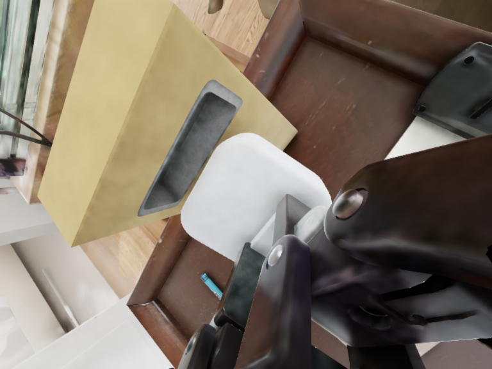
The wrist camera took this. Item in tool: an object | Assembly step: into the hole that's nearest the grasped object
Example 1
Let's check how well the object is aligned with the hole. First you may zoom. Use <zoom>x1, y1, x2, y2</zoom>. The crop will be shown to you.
<zoom>80, 20, 350, 290</zoom>
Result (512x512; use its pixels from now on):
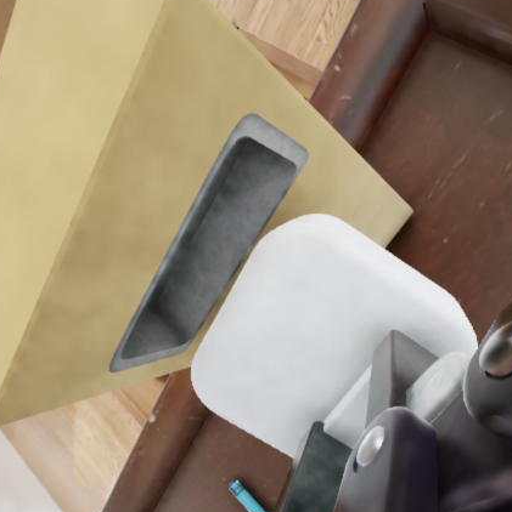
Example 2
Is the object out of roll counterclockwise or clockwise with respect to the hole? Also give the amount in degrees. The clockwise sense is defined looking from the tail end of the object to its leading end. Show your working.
Across its leading end, its midline runs from [200, 353] to [277, 221]
Matched to the hole, that would run from [199, 354] to [278, 221]
So it's rolled about 2° counterclockwise
=> 2° counterclockwise
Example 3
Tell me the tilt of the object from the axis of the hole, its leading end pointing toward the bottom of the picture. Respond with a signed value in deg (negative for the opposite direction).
+11
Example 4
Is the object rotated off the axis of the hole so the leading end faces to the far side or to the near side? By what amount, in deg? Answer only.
16° to the near side
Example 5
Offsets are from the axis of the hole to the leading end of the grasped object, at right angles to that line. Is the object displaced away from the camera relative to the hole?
Yes
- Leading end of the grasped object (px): [235, 292]
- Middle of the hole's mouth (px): [206, 263]
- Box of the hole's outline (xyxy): [111, 129, 299, 363]
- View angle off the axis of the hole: 58°
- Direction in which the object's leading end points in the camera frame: [-0.83, -0.56, -0.05]
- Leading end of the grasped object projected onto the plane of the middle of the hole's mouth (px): [211, 269]
